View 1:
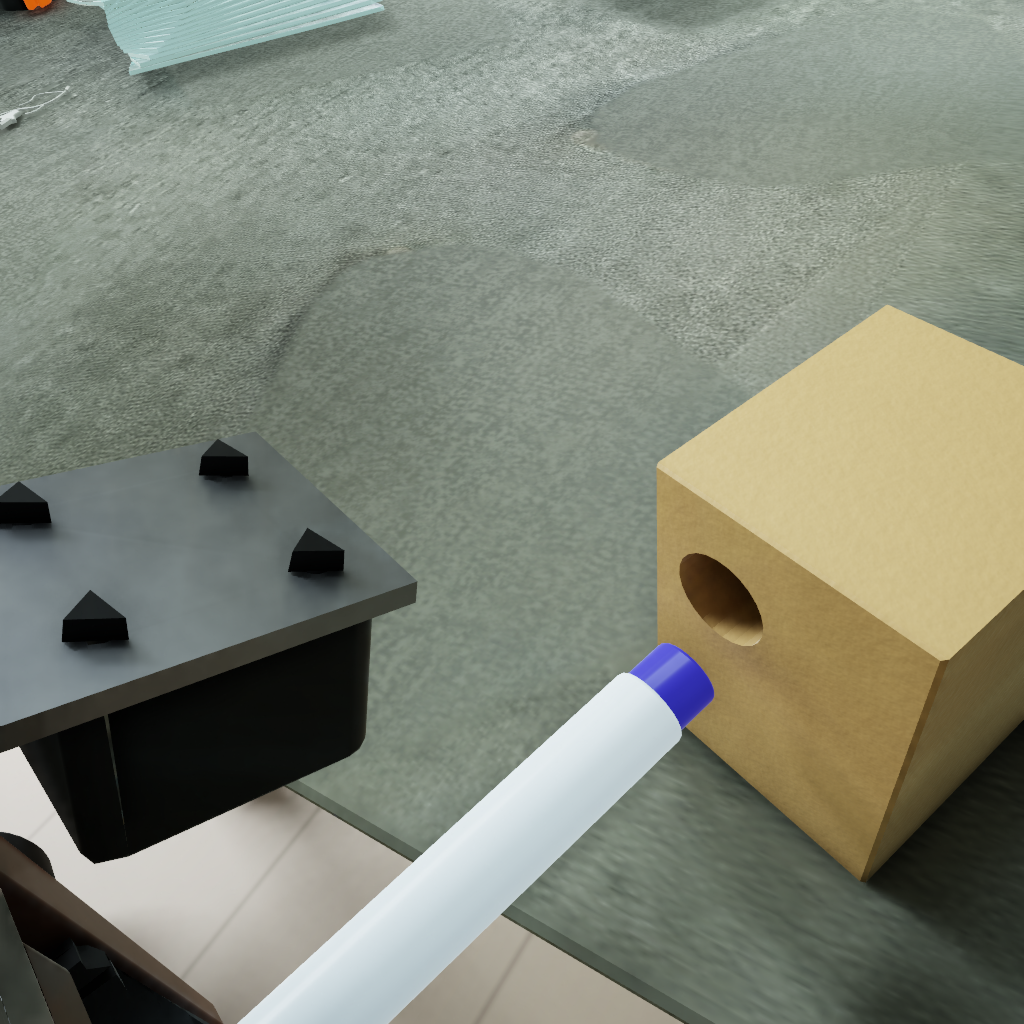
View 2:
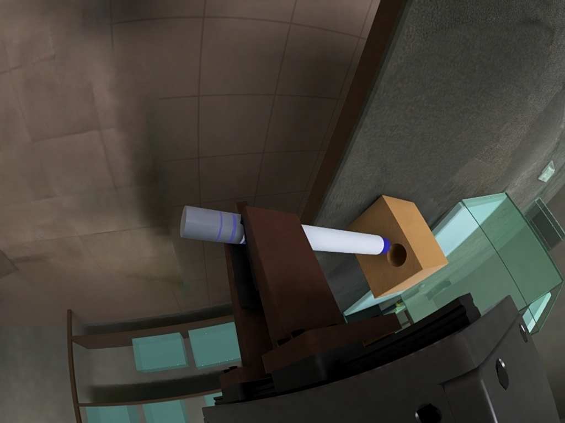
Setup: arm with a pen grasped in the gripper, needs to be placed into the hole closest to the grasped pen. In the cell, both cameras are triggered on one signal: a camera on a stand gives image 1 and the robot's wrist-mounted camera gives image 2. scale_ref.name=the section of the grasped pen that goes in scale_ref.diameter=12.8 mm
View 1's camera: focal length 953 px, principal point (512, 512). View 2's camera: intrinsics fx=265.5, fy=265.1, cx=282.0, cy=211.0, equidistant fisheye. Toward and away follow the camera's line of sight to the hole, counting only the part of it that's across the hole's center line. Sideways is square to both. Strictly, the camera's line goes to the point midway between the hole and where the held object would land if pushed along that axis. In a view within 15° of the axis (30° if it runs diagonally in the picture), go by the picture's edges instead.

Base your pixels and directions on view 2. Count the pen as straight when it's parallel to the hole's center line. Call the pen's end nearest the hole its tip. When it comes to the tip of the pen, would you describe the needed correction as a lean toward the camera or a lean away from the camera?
Away

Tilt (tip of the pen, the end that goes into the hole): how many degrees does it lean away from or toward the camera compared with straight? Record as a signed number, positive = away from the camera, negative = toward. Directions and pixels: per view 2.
-4.1°

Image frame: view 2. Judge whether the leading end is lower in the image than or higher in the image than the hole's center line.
higher

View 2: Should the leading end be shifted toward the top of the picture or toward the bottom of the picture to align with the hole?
down

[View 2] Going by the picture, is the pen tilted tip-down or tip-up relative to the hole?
tip-down

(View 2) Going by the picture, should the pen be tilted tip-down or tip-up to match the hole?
tip-up

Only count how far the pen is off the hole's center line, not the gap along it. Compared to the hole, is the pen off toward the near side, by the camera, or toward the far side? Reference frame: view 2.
Toward the far side, 5 mm.

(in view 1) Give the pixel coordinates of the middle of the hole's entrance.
(719, 600)

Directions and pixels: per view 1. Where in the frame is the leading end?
(687, 670)

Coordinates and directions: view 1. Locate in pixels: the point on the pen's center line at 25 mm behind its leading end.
(566, 783)

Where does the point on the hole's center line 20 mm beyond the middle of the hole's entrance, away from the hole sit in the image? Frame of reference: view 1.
(620, 678)

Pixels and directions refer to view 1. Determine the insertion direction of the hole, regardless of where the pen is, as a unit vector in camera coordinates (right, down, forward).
[0.77, -0.51, 0.37]

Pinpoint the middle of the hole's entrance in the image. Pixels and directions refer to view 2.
(396, 255)

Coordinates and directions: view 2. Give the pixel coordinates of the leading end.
(383, 245)

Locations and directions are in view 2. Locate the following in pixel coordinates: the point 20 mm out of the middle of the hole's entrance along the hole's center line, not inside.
(381, 256)

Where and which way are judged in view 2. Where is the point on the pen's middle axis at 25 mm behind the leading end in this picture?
(359, 243)

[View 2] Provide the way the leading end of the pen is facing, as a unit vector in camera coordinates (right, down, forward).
[0.86, 0.15, 0.50]

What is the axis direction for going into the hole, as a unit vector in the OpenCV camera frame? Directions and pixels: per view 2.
[0.82, 0.08, 0.57]

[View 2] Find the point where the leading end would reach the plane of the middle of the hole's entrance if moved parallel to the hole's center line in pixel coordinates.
(389, 245)

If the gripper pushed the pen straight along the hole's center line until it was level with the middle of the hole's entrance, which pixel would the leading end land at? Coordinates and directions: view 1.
(724, 640)

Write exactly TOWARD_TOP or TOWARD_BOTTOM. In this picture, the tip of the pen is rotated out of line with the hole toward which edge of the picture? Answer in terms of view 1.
TOWARD_TOP

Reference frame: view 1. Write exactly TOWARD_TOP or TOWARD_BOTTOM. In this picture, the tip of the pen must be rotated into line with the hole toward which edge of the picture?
TOWARD_BOTTOM
